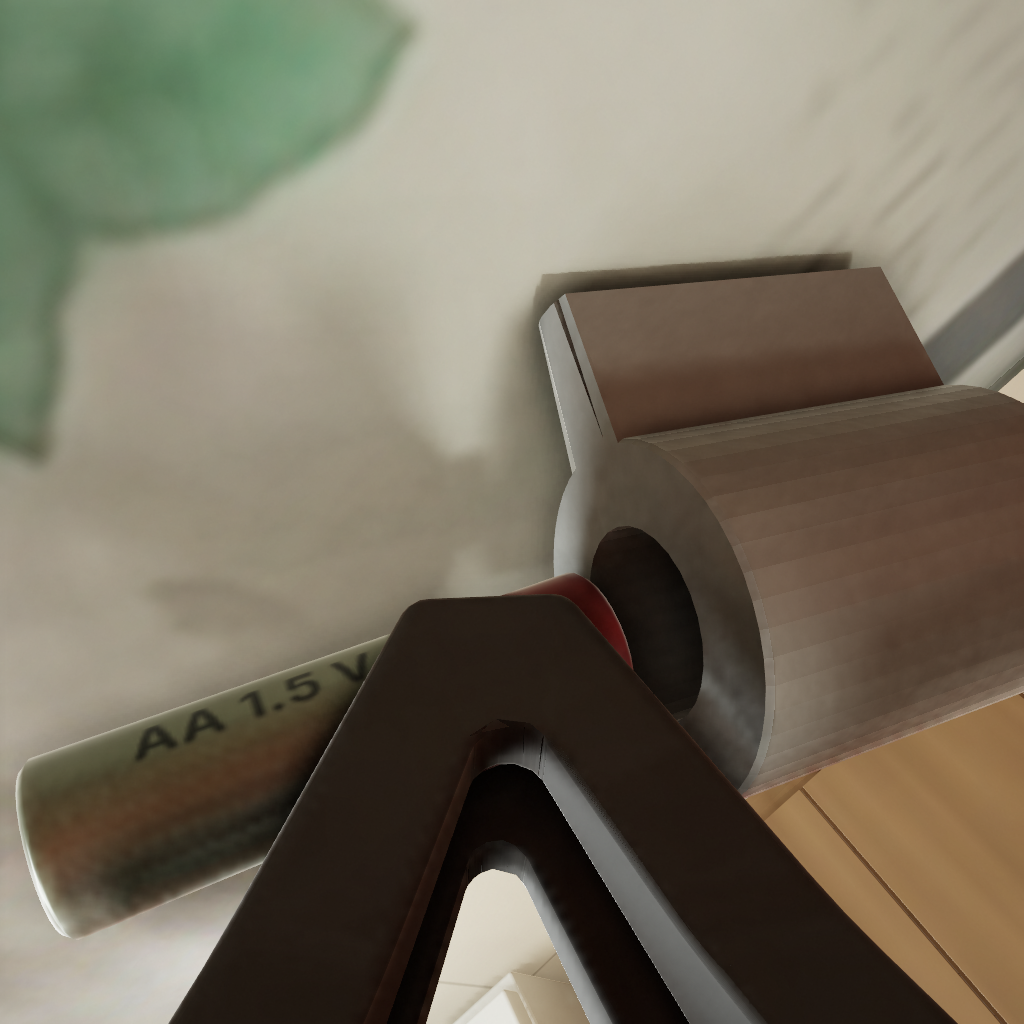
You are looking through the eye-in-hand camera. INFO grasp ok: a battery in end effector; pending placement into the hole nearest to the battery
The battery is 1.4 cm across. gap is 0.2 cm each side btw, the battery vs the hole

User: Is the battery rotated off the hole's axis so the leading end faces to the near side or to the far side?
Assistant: Near side
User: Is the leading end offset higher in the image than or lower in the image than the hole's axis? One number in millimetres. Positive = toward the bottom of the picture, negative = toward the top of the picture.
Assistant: 0.3
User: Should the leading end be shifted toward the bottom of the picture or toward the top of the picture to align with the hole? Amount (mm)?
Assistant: Up, 0.3 mm
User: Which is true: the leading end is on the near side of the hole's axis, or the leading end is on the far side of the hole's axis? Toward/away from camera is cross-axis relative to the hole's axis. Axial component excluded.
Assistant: Far side
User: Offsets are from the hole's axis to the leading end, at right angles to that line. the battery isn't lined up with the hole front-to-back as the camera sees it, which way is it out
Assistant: back, away from the camera
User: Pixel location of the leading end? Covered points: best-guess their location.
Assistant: (608, 636)
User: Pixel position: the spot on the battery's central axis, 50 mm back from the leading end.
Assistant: (45, 851)
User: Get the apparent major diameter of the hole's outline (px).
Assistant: 204 px
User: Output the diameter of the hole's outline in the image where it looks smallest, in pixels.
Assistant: 102 px
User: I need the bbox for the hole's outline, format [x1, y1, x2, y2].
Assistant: [590, 526, 702, 723]
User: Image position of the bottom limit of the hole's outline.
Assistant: (669, 723)
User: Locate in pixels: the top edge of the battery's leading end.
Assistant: (583, 570)
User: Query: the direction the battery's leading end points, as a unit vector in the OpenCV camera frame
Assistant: [0.90, -0.28, 0.34]
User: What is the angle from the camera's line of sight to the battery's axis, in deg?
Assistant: 67°
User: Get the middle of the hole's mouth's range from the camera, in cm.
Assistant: 8.3 cm
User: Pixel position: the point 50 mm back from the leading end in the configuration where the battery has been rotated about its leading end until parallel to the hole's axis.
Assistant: (22, 794)
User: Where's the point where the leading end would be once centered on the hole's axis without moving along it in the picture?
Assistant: (635, 625)
